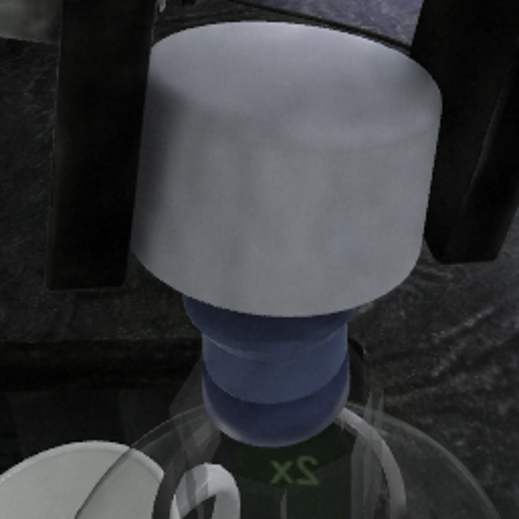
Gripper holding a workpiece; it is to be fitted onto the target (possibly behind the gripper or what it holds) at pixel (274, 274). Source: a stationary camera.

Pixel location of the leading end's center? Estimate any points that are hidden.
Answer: [275, 217]

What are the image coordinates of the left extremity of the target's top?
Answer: [181, 279]

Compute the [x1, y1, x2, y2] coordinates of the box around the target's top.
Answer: [181, 221, 363, 342]

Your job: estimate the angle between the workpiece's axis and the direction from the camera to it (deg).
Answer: 59°

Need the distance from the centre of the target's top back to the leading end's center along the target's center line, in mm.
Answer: 9.0 mm

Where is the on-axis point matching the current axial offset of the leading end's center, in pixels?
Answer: [273, 205]

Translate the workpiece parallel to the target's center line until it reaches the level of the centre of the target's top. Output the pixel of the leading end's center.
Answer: [276, 288]

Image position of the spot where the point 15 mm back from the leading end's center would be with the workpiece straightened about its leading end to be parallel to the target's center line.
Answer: [273, 90]

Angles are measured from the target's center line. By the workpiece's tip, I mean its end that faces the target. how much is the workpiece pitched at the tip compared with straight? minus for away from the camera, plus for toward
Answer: +2°

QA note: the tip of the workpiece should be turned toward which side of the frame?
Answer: Right

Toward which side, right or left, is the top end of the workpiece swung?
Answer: right

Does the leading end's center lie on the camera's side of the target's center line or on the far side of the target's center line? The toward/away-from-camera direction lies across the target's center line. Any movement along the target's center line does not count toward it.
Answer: Camera's side

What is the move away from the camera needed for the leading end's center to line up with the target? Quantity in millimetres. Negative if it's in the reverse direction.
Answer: 2.3
